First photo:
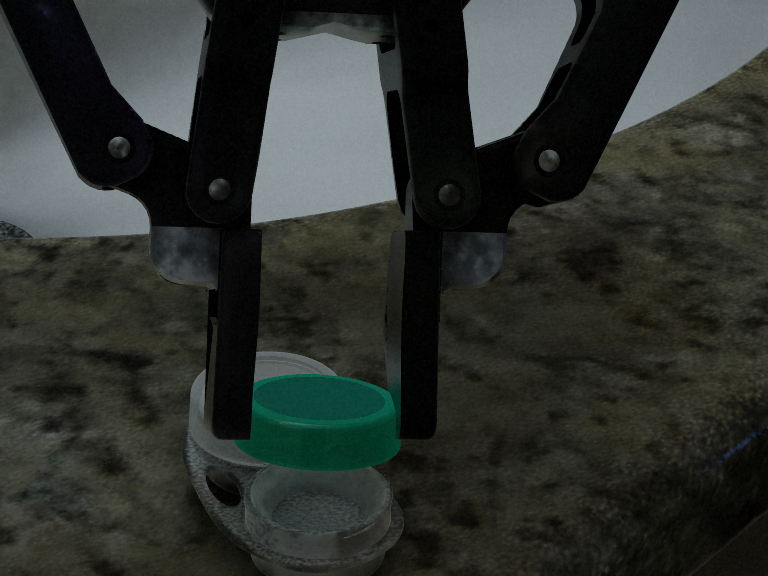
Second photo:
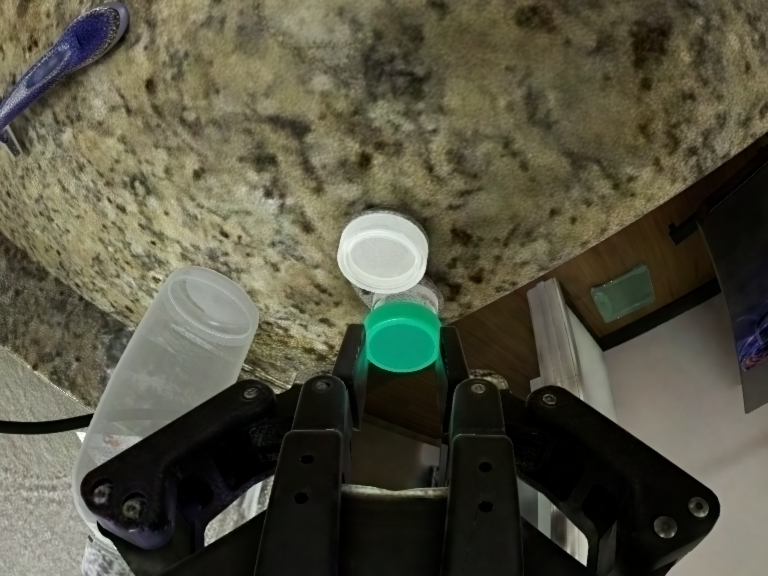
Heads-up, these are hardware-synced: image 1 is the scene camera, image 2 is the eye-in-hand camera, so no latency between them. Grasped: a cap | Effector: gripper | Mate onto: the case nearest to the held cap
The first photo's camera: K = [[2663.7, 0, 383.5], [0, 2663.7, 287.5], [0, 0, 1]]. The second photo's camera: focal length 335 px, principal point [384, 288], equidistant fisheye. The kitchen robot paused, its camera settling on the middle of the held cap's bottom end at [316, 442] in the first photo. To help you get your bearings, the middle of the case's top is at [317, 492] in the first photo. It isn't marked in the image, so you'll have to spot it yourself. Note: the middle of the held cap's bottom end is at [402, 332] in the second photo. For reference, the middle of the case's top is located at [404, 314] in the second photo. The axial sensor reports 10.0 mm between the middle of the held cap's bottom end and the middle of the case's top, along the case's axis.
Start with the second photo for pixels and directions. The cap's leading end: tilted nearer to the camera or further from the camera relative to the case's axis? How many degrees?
further, 12°
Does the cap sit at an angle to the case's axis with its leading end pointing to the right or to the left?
left
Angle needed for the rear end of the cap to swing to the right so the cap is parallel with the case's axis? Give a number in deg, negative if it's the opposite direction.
-3
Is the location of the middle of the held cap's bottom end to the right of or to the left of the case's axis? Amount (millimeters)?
left, 0.2 mm
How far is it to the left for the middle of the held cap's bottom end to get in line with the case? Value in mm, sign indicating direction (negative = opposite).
-0.2
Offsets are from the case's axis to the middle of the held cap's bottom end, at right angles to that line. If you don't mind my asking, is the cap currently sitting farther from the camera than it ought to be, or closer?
closer
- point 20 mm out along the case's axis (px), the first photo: [318, 400]
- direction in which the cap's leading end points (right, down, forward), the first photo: [-0.06, 0.96, 0.29]
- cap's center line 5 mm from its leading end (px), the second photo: [401, 341]
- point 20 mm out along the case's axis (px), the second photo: [400, 356]
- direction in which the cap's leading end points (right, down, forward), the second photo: [0.06, -0.59, 0.80]
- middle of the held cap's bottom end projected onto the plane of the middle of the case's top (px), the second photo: [404, 311]
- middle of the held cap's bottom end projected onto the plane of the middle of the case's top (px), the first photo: [316, 487]
